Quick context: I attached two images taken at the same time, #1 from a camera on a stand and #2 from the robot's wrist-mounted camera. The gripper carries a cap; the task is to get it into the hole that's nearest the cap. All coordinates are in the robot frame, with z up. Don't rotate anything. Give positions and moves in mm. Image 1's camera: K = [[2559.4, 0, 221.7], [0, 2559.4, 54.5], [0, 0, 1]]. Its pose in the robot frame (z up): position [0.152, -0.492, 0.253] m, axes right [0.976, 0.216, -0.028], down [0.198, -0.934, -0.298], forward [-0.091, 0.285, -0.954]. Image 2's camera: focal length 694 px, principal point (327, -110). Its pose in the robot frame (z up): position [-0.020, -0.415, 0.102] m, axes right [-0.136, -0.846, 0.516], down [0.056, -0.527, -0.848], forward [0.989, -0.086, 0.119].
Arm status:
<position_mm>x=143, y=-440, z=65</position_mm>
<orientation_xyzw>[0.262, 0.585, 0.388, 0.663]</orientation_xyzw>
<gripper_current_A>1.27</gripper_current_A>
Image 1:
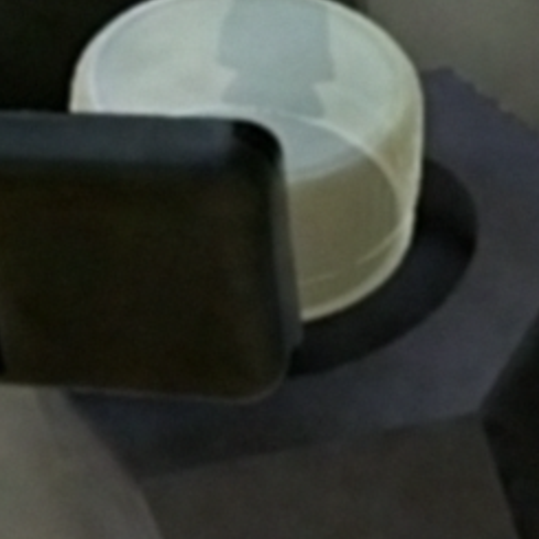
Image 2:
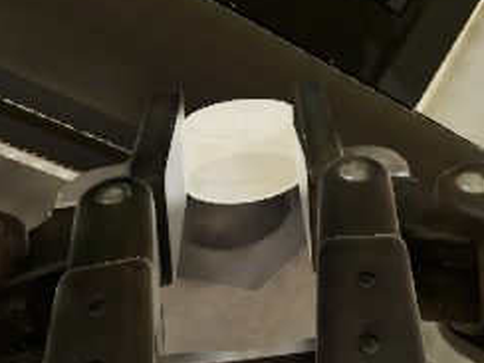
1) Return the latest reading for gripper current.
1.27 A

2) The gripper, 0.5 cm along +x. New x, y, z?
x=148, y=-440, z=65
